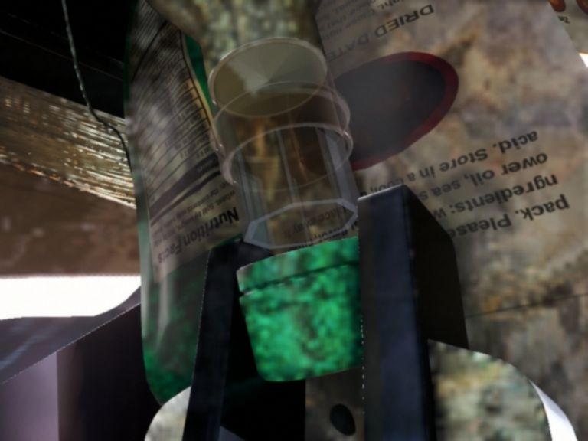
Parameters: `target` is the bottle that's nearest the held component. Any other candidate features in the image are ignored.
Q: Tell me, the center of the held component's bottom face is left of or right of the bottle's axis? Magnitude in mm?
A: right, 0.1 mm
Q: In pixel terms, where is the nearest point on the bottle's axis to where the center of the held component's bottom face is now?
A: x=309, y=254
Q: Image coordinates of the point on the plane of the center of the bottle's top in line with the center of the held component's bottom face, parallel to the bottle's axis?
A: x=303, y=225
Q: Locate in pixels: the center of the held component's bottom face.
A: x=310, y=253
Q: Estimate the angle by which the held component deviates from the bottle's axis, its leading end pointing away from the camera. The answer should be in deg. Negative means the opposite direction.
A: -12
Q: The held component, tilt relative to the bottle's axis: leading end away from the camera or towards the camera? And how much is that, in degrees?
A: towards, 12 deg
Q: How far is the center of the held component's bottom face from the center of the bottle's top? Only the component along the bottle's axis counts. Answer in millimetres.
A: 5.1 mm
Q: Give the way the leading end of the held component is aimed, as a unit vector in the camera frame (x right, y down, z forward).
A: [-0.24, -0.96, 0.15]
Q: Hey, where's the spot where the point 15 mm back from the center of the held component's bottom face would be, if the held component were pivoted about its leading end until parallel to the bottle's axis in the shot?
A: x=332, y=344
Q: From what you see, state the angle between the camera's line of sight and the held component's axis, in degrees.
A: 85 deg
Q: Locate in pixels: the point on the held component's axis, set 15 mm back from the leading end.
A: x=333, y=344
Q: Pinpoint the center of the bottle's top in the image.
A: x=303, y=226
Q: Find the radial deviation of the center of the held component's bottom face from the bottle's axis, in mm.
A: 0.2 mm
